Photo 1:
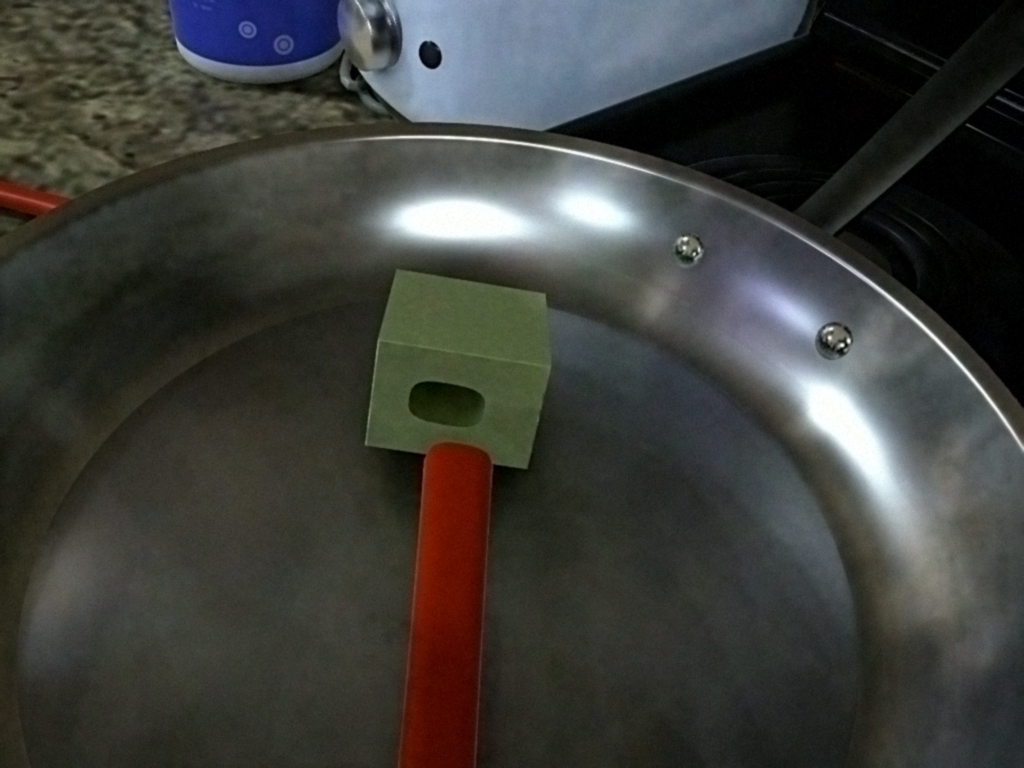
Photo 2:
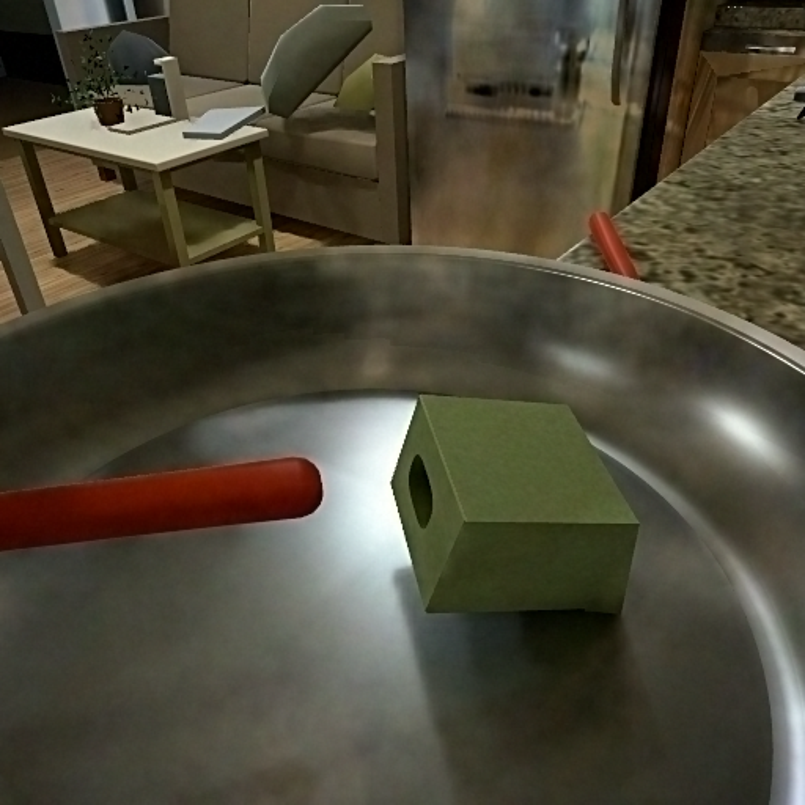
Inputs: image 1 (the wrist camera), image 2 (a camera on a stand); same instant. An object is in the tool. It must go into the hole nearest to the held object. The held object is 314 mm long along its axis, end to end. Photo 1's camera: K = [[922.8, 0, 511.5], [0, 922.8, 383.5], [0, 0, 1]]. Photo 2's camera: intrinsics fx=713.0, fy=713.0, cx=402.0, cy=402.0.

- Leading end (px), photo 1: [459, 448]
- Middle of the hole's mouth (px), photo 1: [446, 404]
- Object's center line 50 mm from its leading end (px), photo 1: [446, 622]
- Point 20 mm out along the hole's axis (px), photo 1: [442, 445]
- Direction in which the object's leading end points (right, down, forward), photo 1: [0.01, -0.66, 0.76]
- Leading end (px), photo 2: [321, 483]
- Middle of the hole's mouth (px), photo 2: [420, 490]
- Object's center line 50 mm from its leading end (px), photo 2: [104, 509]
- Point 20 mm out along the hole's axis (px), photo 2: [347, 489]
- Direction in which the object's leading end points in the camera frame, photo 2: [0.97, -0.09, 0.22]
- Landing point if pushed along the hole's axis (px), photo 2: [429, 486]
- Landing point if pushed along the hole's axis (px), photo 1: [464, 389]
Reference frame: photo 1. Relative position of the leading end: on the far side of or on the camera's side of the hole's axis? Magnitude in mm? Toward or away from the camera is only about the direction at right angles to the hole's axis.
Camera's side, 5 mm
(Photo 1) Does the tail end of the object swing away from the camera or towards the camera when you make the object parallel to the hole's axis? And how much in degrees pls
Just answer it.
Towards, 10.7 degrees
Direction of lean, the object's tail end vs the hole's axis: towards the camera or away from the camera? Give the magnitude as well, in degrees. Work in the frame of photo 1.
Away, 10.7 degrees
